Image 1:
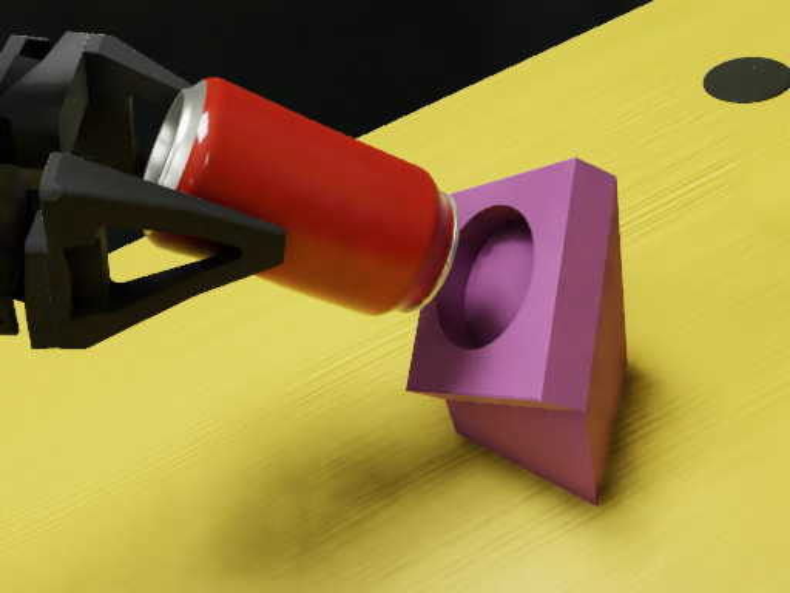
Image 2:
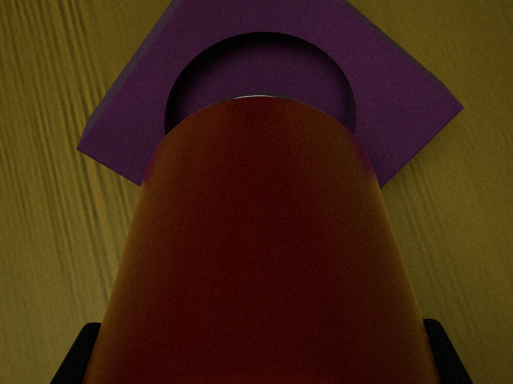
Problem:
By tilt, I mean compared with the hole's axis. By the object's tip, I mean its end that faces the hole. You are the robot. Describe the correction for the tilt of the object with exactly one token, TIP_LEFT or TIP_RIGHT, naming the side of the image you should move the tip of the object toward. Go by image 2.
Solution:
TIP_LEFT

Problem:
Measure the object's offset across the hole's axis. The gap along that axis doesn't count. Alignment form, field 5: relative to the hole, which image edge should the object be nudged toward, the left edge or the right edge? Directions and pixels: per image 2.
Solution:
Right edge

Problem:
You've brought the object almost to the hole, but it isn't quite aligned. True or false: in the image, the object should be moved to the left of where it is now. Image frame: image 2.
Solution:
False
